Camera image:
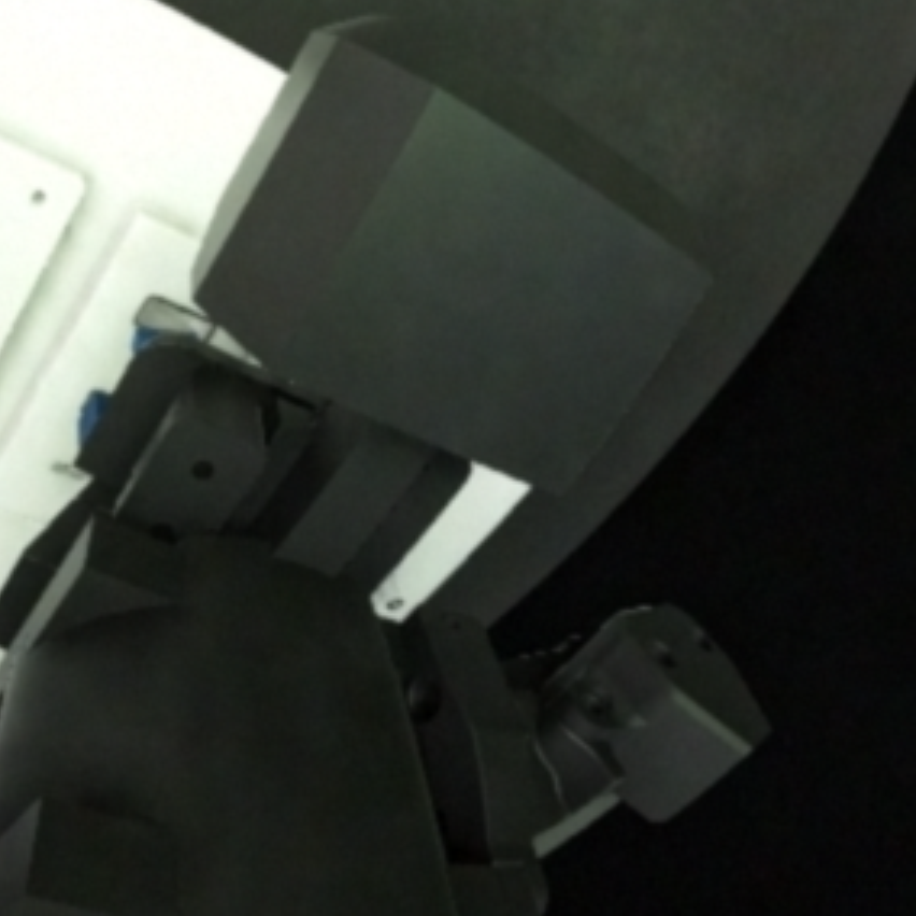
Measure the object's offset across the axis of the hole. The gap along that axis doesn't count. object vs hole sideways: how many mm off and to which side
4.4 mm, left

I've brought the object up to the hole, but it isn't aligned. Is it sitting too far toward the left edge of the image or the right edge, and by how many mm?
The left edge, 4.4 mm

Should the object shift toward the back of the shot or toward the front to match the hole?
Toward the front

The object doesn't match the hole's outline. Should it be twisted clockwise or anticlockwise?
clockwise
